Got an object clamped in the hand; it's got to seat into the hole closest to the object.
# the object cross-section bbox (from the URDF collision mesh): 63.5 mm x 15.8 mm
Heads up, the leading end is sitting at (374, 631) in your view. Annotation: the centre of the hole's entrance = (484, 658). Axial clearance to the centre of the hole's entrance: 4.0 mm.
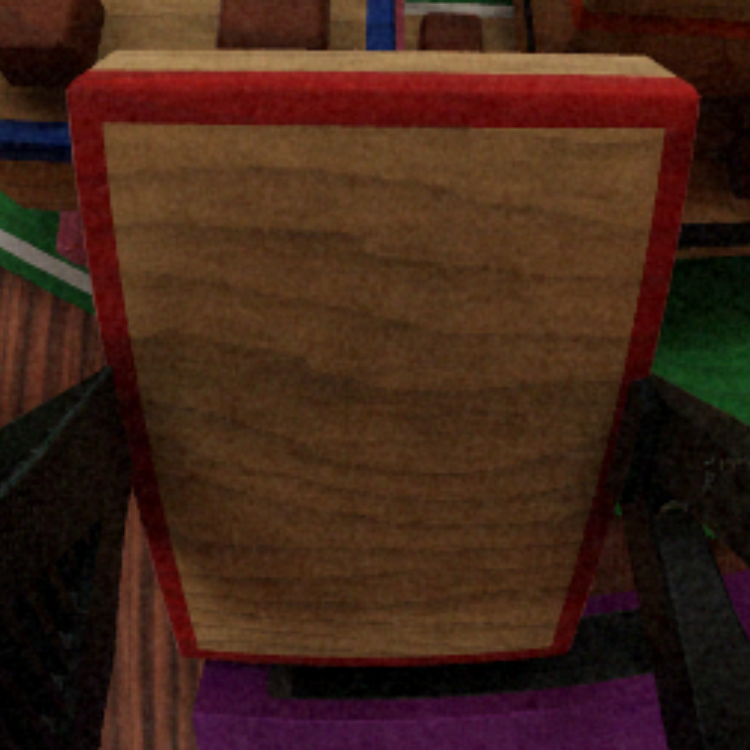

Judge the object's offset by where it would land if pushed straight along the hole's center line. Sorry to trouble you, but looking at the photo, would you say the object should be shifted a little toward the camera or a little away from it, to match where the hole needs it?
toward
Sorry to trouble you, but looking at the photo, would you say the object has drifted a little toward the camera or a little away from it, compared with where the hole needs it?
away
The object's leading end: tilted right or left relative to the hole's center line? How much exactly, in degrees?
Left, 1°
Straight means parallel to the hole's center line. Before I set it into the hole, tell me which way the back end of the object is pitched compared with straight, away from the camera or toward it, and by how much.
Toward the camera by 16°
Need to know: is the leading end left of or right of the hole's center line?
Left
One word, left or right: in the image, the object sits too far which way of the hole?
left
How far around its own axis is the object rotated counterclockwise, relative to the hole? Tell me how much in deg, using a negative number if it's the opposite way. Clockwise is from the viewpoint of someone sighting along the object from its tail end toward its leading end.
-1
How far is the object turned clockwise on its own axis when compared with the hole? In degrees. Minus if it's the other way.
1
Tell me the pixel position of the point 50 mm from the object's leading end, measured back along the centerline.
(378, 416)
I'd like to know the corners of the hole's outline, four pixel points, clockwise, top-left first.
(290, 630), (649, 608), (682, 664), (284, 695)
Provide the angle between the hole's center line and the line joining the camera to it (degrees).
48°
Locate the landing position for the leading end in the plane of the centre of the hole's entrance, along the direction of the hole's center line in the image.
(373, 648)
